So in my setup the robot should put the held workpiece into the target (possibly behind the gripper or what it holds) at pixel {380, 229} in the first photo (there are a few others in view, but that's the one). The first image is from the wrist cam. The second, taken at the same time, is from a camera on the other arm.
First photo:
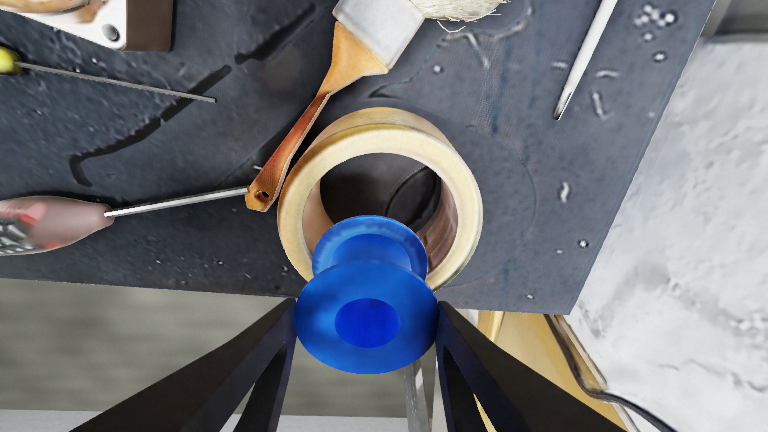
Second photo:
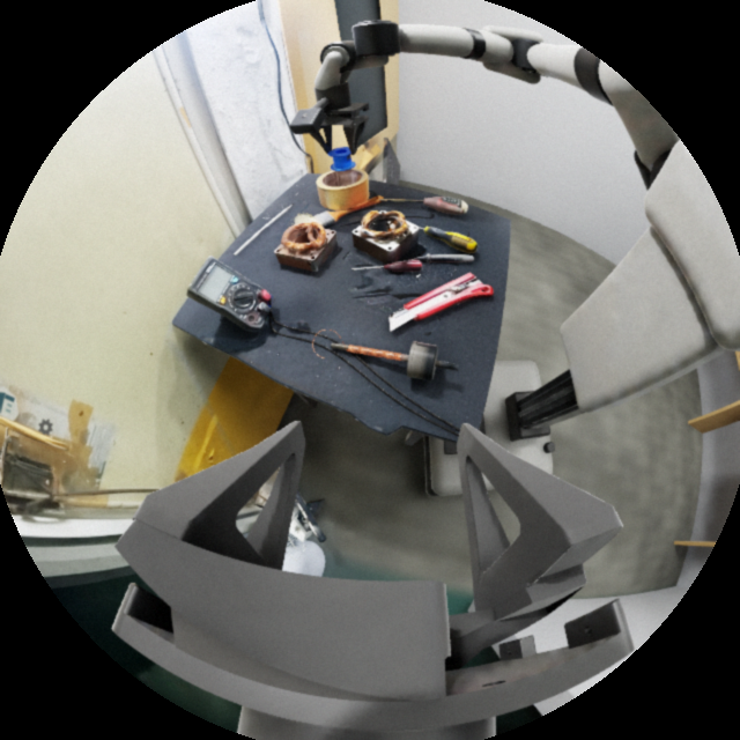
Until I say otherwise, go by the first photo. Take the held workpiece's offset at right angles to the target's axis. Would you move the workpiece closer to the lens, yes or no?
Yes

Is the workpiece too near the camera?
No

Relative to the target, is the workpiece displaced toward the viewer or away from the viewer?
Away from the viewer

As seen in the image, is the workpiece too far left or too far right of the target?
Too far left
